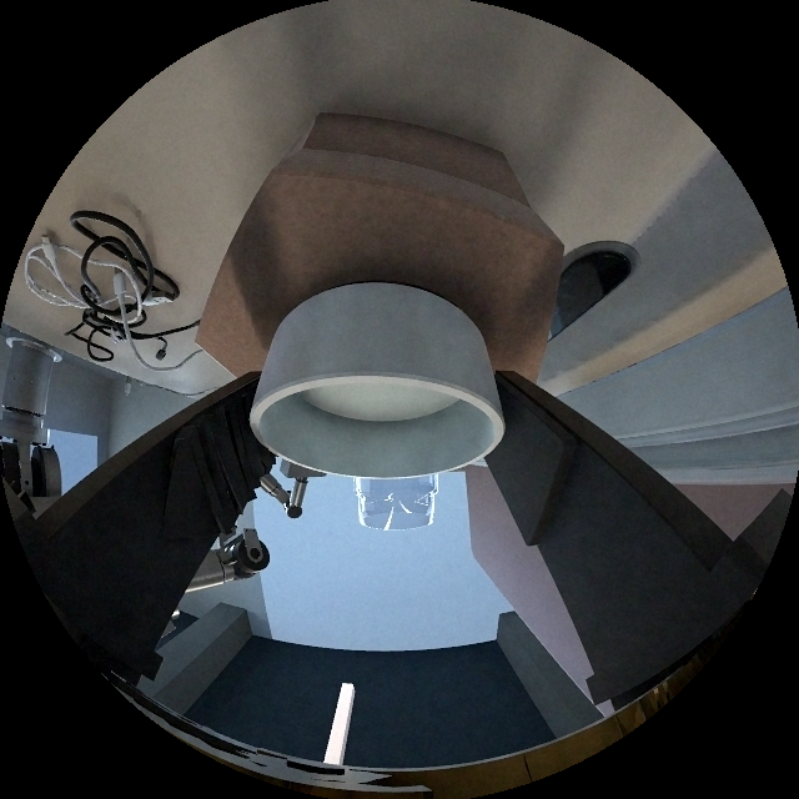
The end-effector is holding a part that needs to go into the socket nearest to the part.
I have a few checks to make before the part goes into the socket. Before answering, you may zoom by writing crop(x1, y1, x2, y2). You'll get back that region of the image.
crop(160, 210, 580, 630)
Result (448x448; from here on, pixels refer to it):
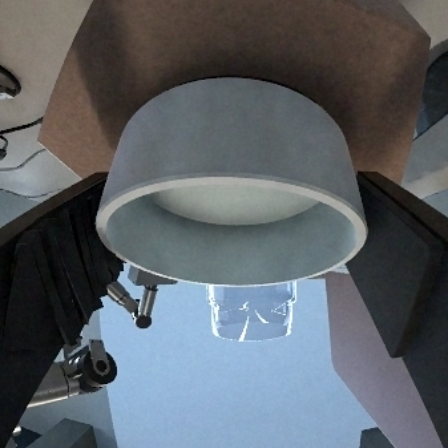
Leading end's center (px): (232, 168)
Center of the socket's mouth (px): (233, 162)
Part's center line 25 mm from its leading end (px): (230, 245)
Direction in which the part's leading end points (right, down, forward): [-0.01, -0.86, 0.51]
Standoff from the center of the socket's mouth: 8.1 mm
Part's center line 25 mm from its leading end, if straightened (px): (231, 246)
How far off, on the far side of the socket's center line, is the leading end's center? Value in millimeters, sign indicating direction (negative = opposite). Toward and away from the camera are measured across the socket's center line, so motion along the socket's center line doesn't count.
-7.6
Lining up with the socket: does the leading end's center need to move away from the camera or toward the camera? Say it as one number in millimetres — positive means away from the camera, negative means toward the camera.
7.6
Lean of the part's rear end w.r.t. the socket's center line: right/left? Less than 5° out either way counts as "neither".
neither
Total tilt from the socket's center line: 1.5°
